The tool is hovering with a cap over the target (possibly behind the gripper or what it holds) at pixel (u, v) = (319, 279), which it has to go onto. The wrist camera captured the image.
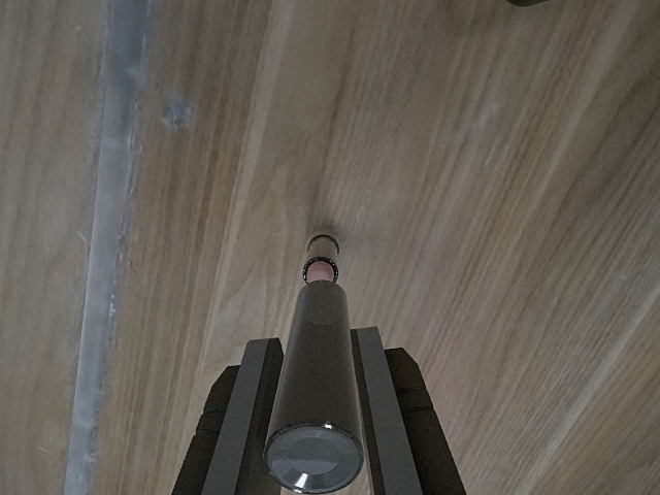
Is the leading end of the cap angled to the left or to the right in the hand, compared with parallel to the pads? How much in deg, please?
1° right
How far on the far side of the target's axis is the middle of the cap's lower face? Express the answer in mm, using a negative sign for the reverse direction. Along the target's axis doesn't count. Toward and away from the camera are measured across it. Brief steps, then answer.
Leading end at (322,303), target at (319,279)
Gap along the axis ≈ 19.4 mm
Pushed straight on, it lands at (323,283)
Its miss has a component of 3.8 px further from the camera
Scale that way ≈ 2.22 px/mm
Offset = 3.8 / 2.22 = 1.7 mm
Answer: 1.7
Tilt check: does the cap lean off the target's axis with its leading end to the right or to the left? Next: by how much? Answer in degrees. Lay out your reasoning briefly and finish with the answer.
Leading end at (322,303)
50 mm back along its center line: (315,429)
If it were straight, that would be at (313,414)
The difference has a component of 3.7 px to the right
At about 5.11 px/mm, that's 3.7 / 5.11 = 0.7 mm
Its rear end leans asin(0.7 / 50) = 1° that way, so its leading end points to the left
Answer: 1° left
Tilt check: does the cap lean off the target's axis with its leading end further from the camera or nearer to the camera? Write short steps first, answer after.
If it were straight, the cap would be seen about 25° from end-on
It's seen about 29° from end-on
Its rear end leans 29 - 25 = 4° further from the camera, so its leading end points nearer to the camera
Answer: nearer
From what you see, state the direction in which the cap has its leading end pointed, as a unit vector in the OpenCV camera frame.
[0.00, -0.32, 0.95]
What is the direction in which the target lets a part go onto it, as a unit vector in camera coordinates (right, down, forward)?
[0.01, -0.25, 0.97]
